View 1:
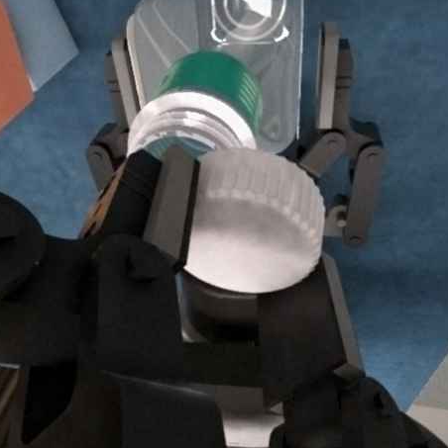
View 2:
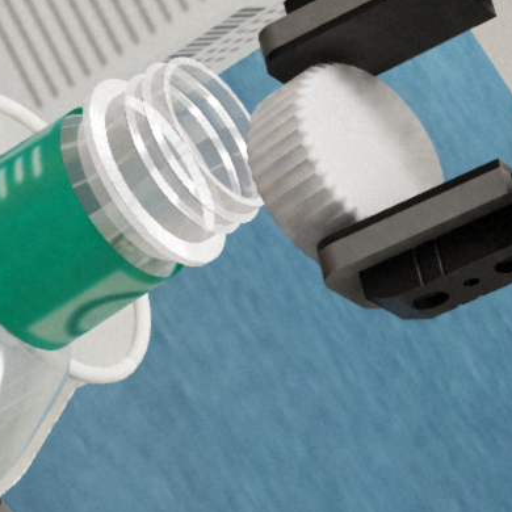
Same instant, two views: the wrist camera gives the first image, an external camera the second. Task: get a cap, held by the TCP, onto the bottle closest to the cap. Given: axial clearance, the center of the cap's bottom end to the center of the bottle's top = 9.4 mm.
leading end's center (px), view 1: (248, 206)
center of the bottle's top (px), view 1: (182, 183)
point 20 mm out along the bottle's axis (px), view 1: (165, 230)
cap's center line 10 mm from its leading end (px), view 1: (241, 237)
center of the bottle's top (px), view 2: (219, 131)
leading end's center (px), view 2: (321, 186)
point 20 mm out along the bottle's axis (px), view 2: (308, 74)
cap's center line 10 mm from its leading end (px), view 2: (360, 159)
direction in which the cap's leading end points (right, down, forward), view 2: [-0.68, 0.47, 0.56]
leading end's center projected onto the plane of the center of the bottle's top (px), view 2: (280, 211)
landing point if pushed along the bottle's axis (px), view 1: (251, 185)
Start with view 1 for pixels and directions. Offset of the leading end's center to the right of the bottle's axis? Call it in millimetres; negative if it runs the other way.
17.4
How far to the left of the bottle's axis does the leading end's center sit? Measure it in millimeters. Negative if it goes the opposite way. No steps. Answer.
-17.4
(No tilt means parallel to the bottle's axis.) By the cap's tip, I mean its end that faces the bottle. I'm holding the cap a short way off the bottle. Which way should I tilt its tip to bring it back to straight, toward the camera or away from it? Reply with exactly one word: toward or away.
away
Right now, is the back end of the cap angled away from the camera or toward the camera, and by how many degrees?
Away from the camera, 11 degrees
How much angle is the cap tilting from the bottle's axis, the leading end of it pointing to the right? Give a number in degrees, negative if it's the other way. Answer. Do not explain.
1
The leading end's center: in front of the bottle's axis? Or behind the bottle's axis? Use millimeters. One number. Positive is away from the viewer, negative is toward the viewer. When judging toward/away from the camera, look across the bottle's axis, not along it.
-5.1
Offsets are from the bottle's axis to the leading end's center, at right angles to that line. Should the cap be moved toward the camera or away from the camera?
away from the camera
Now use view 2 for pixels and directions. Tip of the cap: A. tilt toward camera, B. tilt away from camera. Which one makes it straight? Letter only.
A
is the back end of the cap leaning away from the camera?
no
